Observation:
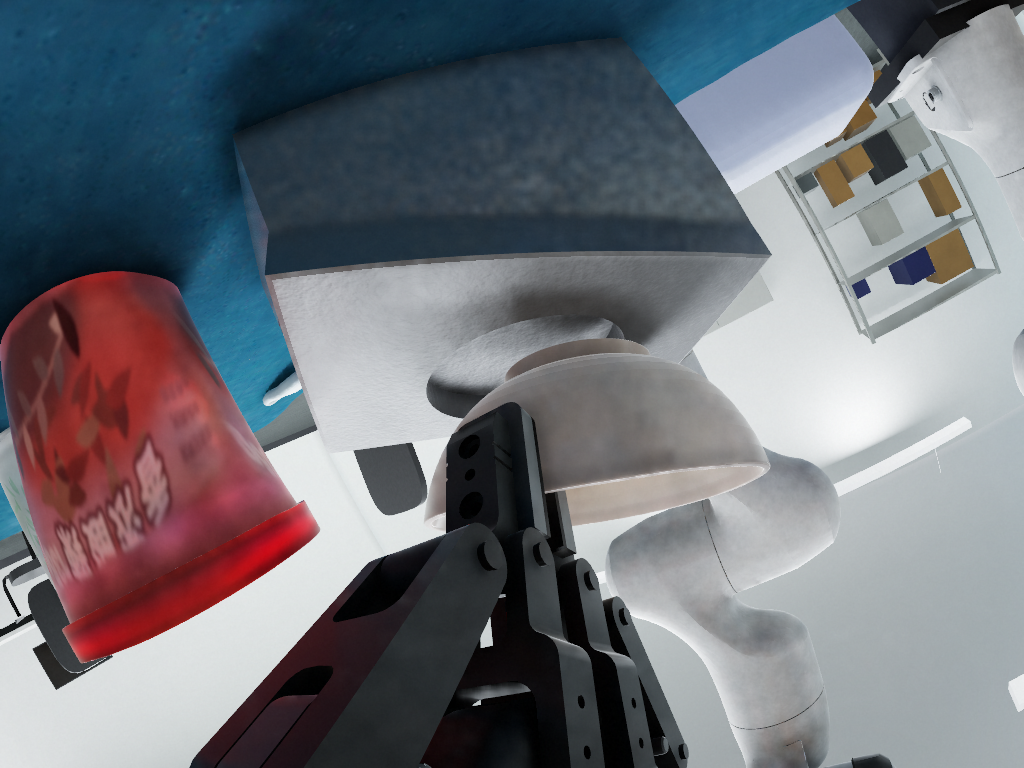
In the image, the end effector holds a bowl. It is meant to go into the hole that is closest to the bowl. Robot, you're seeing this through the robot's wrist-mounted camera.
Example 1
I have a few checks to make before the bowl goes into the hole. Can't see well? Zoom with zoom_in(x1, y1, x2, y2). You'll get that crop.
zoom_in(360, 110, 860, 610)
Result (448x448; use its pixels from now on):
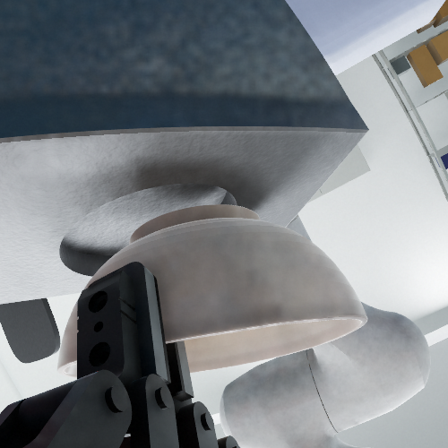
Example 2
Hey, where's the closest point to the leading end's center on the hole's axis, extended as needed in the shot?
(154, 251)
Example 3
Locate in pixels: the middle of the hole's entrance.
(150, 237)
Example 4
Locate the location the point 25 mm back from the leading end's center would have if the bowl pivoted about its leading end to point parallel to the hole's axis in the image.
(213, 287)
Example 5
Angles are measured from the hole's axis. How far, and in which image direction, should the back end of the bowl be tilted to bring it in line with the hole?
9° to the right
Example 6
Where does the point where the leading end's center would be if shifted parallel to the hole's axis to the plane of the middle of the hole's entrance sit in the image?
(190, 220)
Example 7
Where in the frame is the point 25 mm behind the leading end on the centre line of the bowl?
(204, 290)
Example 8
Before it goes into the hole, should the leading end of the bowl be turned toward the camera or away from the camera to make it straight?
away
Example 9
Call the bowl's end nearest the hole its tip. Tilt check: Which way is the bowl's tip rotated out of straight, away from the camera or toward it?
The tip is rotated 3° toward the camera.
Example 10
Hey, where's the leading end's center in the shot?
(195, 234)
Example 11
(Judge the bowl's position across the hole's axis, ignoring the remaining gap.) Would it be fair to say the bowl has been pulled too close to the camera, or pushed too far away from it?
pulled
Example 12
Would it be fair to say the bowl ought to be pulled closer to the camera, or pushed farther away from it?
pushed
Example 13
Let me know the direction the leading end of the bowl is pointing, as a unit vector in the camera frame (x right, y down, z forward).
[-0.11, -0.92, 0.37]
